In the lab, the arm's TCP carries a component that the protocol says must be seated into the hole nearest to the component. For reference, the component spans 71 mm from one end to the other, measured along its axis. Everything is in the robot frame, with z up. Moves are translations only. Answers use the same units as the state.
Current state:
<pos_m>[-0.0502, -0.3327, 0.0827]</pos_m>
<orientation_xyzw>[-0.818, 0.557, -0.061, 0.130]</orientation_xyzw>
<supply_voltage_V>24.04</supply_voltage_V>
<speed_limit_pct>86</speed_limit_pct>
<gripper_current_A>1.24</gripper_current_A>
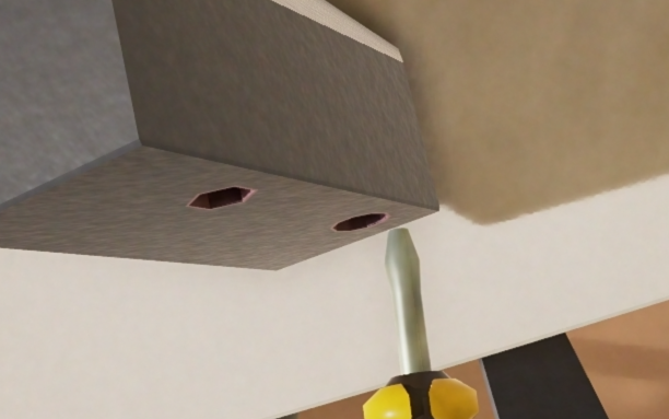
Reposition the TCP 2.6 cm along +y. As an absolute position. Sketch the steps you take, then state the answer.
Now at [-0.0502, -0.3327, 0.0827]
Move by [0.0000, 0.0260, 0.0000]
x: -0.0502 + 0.0000 = -0.0502
y: -0.3327 + 0.0260 = -0.3067
z: 0.0827 + 0.0000 = 0.0827
Final answer: [-0.0502, -0.3067, 0.0827]
